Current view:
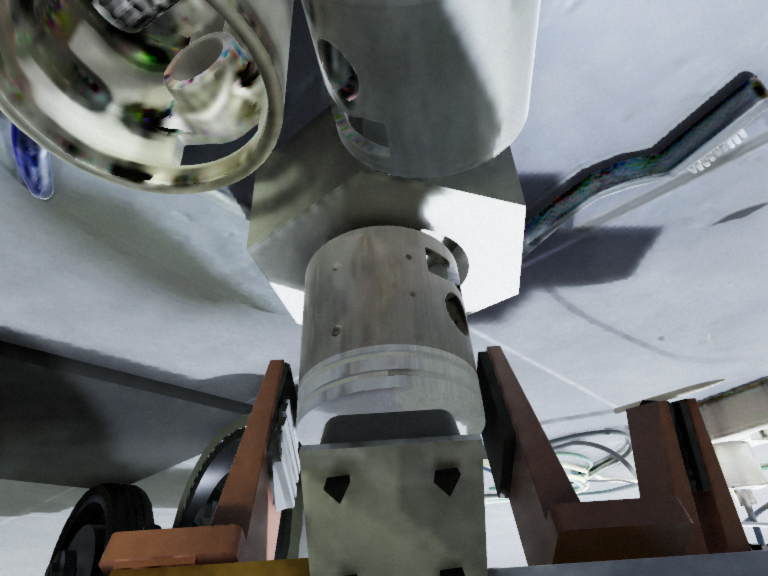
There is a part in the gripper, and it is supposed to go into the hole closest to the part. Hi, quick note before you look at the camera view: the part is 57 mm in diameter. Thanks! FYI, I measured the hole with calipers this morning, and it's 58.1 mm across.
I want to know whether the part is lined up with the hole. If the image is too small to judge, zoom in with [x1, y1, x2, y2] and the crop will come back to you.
[240, 140, 540, 440]
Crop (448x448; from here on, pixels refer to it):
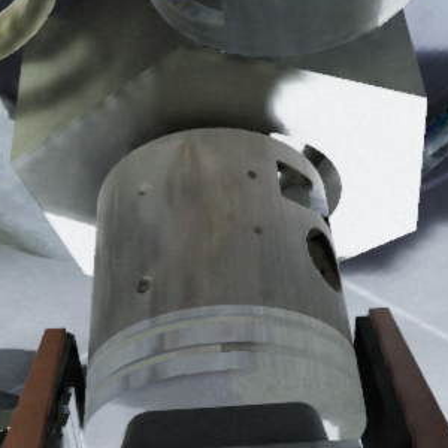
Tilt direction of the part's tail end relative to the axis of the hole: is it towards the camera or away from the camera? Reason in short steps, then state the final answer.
If it were straight, the part would be seen about 56° from end-on
It's seen about 50° from end-on
Its tail end leans 56 - 50 = 6° towards the camera, so its leading end points away from the camera
So: towards
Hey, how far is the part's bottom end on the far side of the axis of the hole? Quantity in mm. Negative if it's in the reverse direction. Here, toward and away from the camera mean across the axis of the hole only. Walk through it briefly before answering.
Leading end at x=211, y=209, hole at x=230, y=201
Gap along the axis ≈ 5.9 mm
Pushed straight in, it lands at x=210, y=190
Its miss has a component of 12.6 px towards the camera
Scale that way ≈ 2.2 px/mm
Offset = 12.6 / 2.2 = 5.7 mm
So: -5.7
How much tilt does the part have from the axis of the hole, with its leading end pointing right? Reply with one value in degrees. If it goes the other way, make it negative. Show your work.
Leading end at x=211, y=209
50 mm back along its center line: x=222, y=391
If it were straight, that would be at x=222, y=401
The difference has a component of 1.0 px right
At about 4.69 px/mm, that's 1.0 / 4.69 = 0.2 mm
Its tail end leans asin(0.2 / 50) = 0° that way
So: 0
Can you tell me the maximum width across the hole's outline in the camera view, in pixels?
223 px
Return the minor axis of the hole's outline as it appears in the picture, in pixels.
126 px
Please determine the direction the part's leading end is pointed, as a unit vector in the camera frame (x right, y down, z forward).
[-0.05, -0.78, 0.63]
